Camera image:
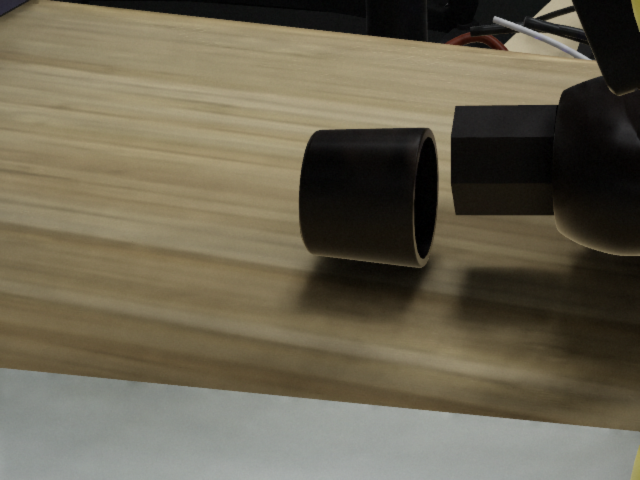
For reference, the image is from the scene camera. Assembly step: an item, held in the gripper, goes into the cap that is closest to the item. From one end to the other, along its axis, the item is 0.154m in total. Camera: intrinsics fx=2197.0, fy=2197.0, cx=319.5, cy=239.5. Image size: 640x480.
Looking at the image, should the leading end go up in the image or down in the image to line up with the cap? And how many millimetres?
Down, 8.7 mm
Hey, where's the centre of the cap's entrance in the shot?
x=426, y=198
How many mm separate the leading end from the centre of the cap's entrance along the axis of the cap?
7.0 mm
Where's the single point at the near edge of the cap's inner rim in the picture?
x=414, y=198
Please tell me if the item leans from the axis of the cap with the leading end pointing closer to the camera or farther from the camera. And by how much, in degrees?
Closer, 1°
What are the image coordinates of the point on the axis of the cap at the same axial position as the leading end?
x=456, y=199
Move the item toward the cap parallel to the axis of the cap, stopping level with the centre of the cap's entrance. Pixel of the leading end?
x=428, y=159
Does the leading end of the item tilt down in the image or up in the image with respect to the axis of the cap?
Down
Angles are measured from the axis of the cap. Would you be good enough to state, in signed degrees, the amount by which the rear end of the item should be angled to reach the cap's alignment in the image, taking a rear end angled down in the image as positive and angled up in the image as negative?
+3°
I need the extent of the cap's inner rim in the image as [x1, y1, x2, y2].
[414, 136, 437, 258]
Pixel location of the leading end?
x=458, y=160
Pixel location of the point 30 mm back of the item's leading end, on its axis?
x=593, y=159
